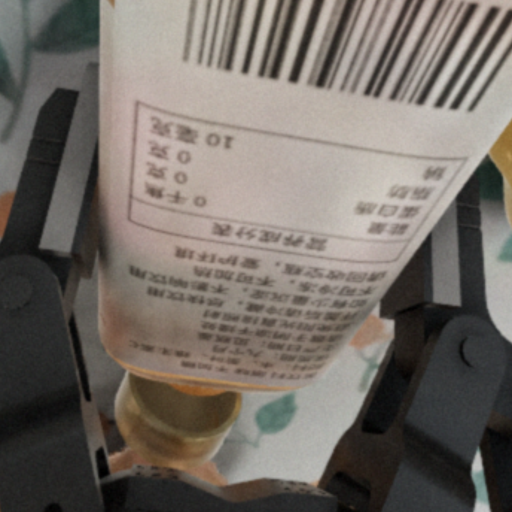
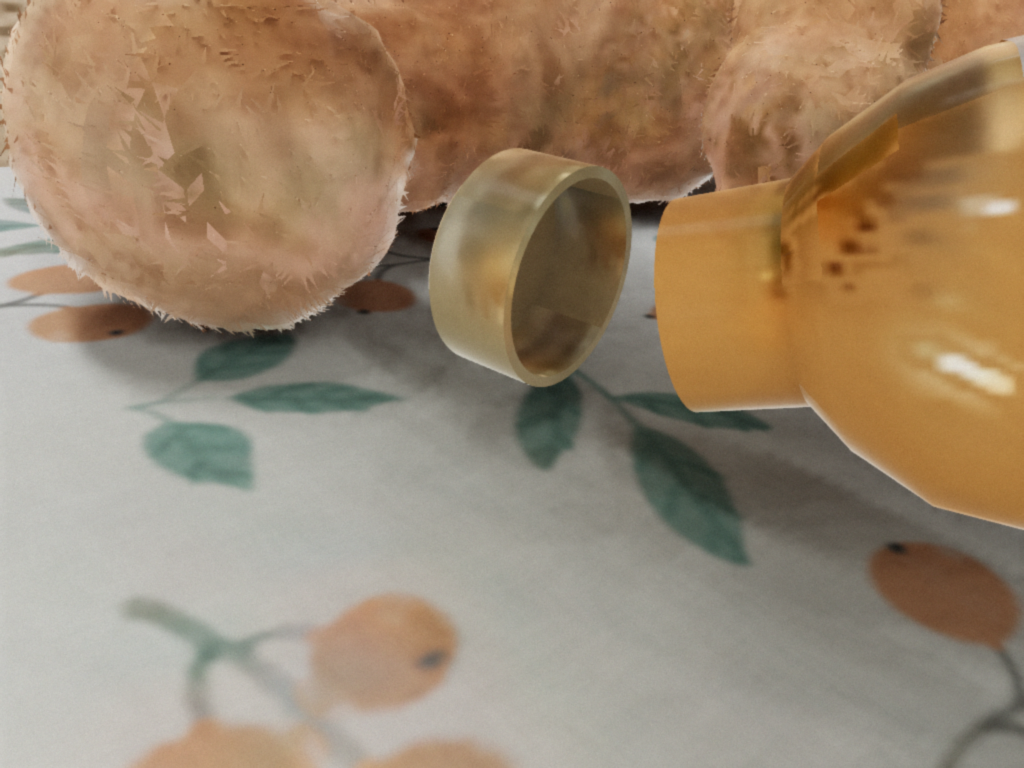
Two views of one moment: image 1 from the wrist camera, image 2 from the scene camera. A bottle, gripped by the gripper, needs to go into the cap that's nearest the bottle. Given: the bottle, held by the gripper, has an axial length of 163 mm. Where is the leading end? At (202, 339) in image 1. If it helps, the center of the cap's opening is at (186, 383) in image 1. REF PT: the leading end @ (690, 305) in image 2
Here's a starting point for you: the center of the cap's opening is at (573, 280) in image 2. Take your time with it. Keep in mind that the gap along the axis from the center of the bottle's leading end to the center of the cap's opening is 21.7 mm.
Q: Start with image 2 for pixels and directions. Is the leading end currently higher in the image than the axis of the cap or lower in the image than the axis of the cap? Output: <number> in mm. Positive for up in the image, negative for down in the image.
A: 2.0

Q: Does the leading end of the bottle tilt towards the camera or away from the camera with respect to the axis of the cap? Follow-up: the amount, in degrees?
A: towards, 3°

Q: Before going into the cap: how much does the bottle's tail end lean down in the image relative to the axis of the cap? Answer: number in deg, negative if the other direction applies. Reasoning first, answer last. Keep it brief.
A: Leading end at (690, 305)
30 mm back along its center line: (890, 283)
If it were straight, that would be at (876, 364)
The difference has a component of 82.7 px up in the image
At about 6.99 px/mm, that's 82.7 / 6.99 = 11.8 mm
Its tail end leans asin(11.8 / 30) = 23° that way, so its leading end points down in the image
Answer: -23

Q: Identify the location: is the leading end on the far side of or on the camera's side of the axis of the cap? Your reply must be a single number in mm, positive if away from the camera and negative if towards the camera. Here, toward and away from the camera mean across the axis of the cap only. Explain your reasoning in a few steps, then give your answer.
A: Image 2: leading end at (690, 305), cap at (573, 280)
Image 1: leading end at (202, 339), cap at (186, 383)
Let g be the gap along the axis, d the offset away from image 2's camera, and s the offset downward in image 2
s ≈ -2.0 mm
In image 2 it looks 19.7 mm out along the axis: 0.87 g + 0.49 d = 19.7
In image 1 it looks -1.7 mm across the axis (right is positive): -1.0 d + 0.06 s = -1.7
Solving: g = 21.8 mm, d = 1.6 mm
Answer: 1.6

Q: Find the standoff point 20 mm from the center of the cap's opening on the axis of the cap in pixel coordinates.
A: (674, 313)

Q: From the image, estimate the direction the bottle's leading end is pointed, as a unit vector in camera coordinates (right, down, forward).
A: [-0.87, 0.06, 0.49]

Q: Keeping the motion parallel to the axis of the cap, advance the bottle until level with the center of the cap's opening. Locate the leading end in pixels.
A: (580, 271)

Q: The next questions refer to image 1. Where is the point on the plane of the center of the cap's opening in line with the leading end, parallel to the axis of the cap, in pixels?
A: (180, 384)

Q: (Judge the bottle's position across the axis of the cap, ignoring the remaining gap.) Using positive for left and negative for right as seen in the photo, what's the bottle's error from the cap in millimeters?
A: +1.7 mm

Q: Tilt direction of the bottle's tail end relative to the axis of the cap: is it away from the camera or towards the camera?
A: towards
